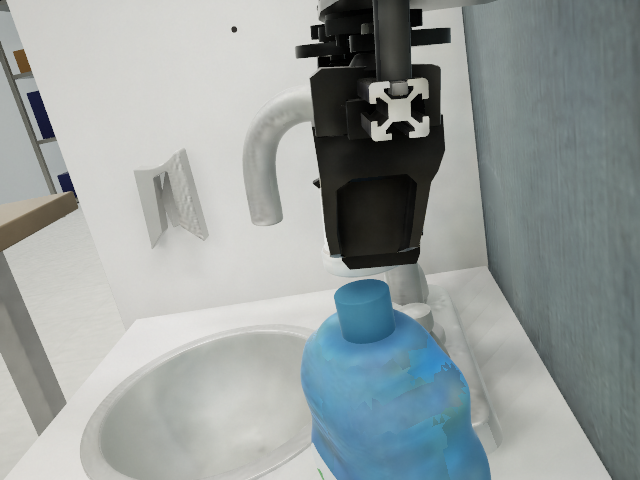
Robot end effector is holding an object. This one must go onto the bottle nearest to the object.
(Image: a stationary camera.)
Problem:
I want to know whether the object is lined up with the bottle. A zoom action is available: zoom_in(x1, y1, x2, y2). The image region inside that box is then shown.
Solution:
zoom_in(300, 220, 420, 340)
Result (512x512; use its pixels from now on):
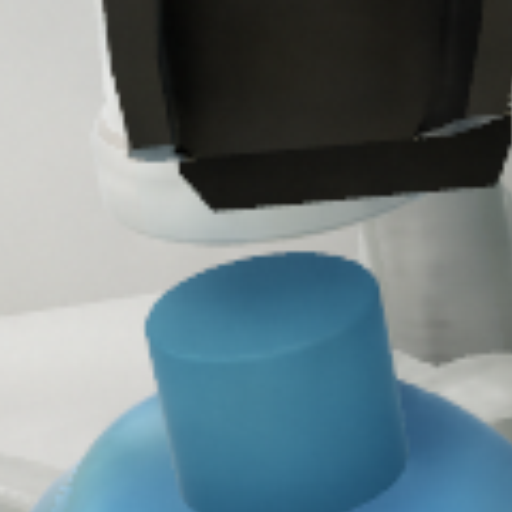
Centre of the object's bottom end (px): (283, 173)
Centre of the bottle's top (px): (259, 299)
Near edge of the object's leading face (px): (298, 242)
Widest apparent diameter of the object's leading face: 366 px
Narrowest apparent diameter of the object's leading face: 131 px
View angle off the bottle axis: 65.3°
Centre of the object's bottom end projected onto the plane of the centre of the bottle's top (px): (293, 226)
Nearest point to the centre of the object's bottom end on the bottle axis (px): (248, 244)

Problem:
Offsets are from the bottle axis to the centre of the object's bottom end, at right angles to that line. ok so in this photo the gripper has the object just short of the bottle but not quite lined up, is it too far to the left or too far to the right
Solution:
too far to the right

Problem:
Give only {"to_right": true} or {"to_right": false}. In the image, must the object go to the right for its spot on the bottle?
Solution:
{"to_right": false}

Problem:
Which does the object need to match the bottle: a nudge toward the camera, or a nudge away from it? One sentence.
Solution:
It needs a nudge toward the camera.
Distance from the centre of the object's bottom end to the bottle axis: 11.2 mm
